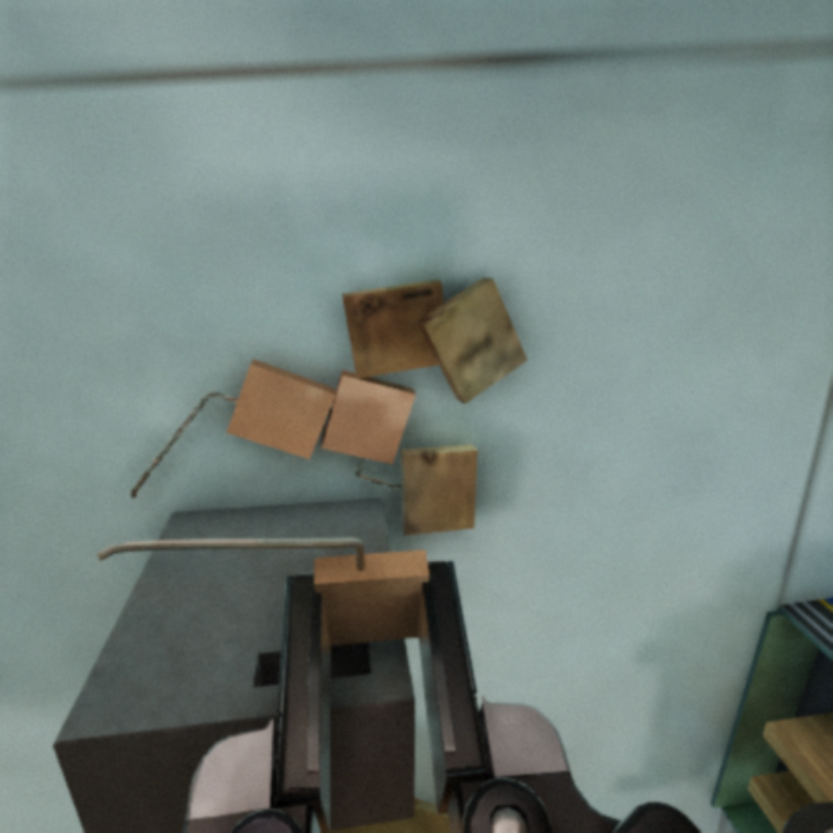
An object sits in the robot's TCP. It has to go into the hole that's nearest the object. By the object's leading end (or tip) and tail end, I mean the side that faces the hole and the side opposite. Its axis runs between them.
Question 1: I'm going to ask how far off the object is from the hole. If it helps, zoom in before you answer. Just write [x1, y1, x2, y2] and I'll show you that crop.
[170, 340, 600, 770]
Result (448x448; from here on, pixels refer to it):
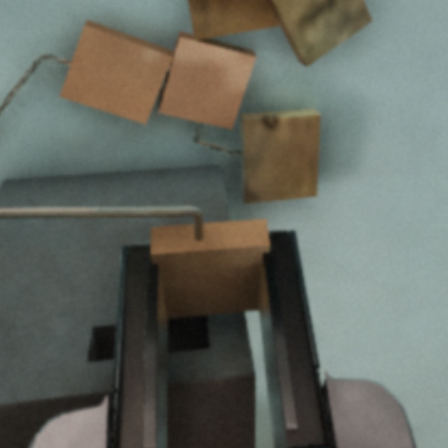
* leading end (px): (212, 301)
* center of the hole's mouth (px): (150, 337)
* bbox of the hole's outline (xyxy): [86, 314, 210, 362]
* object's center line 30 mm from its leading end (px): (209, 218)
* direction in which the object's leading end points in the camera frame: [-0.04, 0.74, 0.67]
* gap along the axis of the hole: 6 mm
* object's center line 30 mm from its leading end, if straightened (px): (208, 177)
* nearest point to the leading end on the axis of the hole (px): (148, 313)
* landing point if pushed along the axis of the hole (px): (213, 325)

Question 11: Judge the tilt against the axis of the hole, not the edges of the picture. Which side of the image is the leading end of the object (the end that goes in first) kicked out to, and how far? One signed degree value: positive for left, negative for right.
-2°

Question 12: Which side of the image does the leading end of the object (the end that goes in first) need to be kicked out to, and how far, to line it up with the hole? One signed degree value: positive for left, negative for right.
2°

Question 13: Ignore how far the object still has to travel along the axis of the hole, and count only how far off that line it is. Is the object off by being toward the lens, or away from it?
Away from the lens, 1 mm.

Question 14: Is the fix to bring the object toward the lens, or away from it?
Toward the lens, 1 mm.

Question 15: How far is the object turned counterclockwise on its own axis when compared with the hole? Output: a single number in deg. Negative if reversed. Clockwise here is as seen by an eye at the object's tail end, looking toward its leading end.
-2

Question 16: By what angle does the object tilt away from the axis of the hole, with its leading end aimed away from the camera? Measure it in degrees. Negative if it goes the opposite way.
+20

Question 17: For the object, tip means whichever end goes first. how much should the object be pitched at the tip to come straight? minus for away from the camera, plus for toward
+20°
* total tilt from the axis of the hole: 20°
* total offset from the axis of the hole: 13 mm
